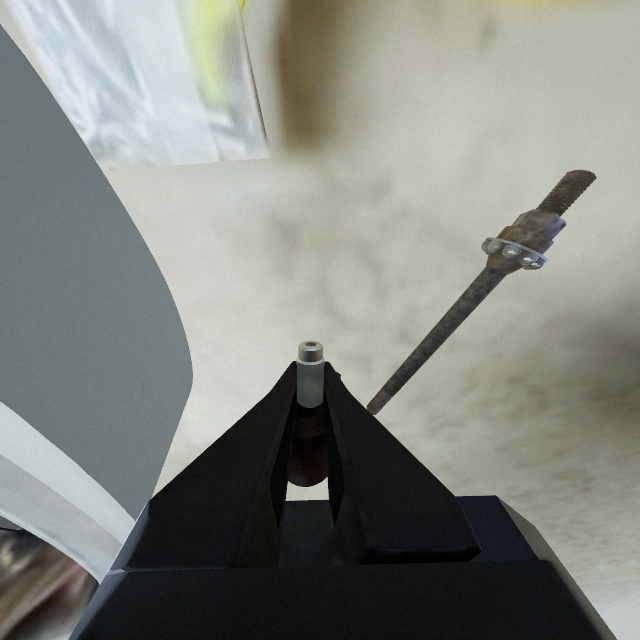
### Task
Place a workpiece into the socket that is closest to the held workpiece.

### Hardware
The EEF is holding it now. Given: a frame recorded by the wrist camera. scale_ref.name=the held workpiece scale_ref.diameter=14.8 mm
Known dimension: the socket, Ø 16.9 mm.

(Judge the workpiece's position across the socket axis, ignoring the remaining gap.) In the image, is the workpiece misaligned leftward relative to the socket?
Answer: No

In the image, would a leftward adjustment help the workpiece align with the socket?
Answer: Yes

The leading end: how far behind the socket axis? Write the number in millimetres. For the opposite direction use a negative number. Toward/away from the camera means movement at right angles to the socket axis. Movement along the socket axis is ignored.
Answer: -0.4

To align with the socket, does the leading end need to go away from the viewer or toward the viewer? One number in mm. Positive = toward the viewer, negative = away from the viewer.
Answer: -0.4

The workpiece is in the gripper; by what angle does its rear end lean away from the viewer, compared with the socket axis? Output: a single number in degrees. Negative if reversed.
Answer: +13

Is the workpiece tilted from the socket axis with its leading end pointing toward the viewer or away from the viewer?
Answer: Toward
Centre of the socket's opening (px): (307, 403)
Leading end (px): (310, 401)
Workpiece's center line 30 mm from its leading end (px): (310, 351)
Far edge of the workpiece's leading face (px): (310, 393)
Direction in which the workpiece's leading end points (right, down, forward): [-0.02, 0.97, 0.23]
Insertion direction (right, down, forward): [-0.03, 0.90, 0.44]
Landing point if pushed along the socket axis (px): (310, 404)
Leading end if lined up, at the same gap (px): (307, 400)
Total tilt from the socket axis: 13°
